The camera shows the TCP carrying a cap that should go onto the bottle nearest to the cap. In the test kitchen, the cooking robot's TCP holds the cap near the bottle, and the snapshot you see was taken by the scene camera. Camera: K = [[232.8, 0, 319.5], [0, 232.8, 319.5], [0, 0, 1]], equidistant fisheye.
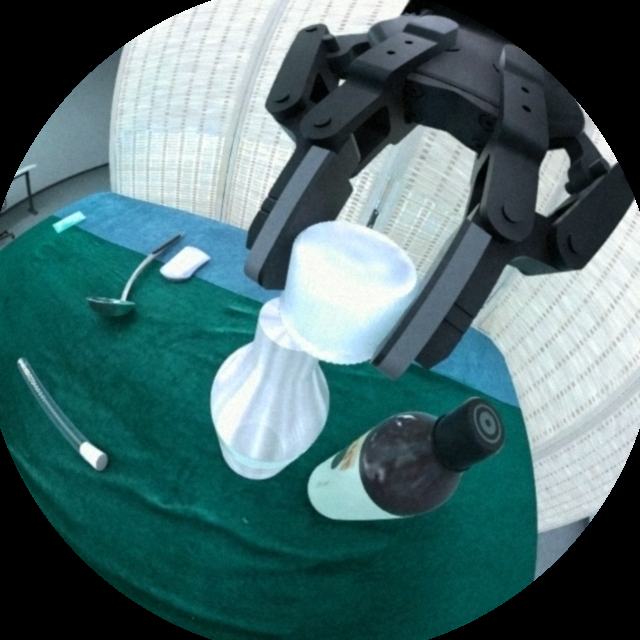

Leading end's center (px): [337, 312]
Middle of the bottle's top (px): [296, 320]
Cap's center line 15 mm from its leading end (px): [352, 274]
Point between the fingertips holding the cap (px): [337, 298]
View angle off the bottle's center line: 45.9°
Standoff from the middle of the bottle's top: 13.5 mm
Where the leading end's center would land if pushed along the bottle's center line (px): [323, 340]

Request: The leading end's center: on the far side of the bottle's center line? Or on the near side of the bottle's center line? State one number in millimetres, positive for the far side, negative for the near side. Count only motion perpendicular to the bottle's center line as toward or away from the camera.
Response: -3.9

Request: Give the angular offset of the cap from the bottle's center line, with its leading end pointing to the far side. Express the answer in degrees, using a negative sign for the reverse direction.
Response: 8.5

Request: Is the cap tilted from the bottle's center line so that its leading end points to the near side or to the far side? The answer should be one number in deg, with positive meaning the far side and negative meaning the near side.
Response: 8.5

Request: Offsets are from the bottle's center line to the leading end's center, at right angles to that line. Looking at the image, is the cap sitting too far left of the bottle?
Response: No

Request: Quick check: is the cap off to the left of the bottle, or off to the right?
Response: It's off to the right.

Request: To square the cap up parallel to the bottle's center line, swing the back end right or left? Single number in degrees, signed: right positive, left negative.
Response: 3.0

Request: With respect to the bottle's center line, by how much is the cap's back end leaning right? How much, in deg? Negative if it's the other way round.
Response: -3.0
